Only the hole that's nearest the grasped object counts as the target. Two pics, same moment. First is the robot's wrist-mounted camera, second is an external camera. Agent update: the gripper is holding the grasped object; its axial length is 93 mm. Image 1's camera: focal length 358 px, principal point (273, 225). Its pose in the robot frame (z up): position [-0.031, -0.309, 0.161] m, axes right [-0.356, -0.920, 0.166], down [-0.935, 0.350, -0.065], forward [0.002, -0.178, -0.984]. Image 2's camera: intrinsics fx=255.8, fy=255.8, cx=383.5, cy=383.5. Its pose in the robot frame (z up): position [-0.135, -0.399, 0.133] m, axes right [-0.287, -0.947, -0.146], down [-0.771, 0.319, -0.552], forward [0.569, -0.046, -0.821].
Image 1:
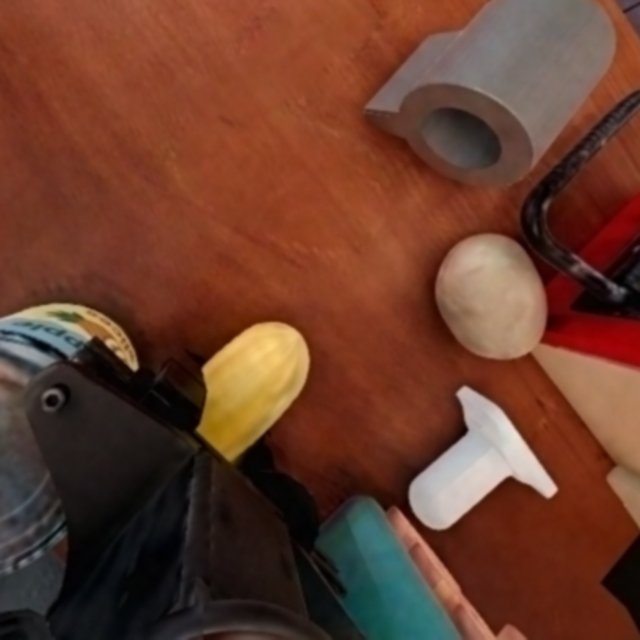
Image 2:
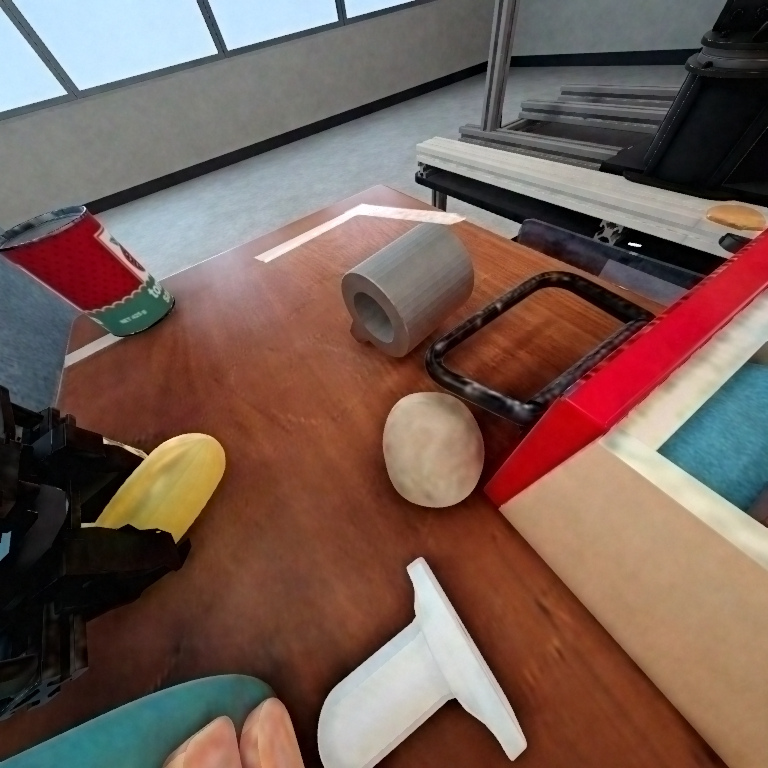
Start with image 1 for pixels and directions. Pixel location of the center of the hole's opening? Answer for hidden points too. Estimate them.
(458, 140)
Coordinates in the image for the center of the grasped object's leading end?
(298, 335)
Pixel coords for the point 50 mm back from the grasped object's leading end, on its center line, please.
(206, 422)
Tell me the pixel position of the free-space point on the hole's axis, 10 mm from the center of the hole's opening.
(443, 158)
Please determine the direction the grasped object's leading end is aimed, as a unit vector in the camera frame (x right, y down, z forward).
[0.67, -0.71, -0.22]
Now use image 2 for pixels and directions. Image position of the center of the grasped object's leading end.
(208, 438)
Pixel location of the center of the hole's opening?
(373, 318)
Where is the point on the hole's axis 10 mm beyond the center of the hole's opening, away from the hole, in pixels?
(359, 329)
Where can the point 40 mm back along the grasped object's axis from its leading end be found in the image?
(154, 511)
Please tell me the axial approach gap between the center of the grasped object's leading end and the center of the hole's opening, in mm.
96.9 mm
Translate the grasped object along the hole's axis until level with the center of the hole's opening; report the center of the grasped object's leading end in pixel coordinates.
(371, 314)
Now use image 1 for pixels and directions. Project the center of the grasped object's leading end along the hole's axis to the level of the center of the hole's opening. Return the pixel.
(461, 136)
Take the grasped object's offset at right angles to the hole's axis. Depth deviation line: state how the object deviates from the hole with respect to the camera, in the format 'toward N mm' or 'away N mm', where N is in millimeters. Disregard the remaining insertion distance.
toward 2.9 mm
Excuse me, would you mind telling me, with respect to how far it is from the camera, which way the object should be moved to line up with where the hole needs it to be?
Farther from the camera
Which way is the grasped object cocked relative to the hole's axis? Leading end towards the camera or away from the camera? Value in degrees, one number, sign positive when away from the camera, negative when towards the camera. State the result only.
-21
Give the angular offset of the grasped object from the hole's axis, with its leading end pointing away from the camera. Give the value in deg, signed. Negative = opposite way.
-21
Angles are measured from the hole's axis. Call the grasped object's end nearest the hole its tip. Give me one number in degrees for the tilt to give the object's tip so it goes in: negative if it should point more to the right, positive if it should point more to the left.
+7°
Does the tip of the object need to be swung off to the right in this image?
No.
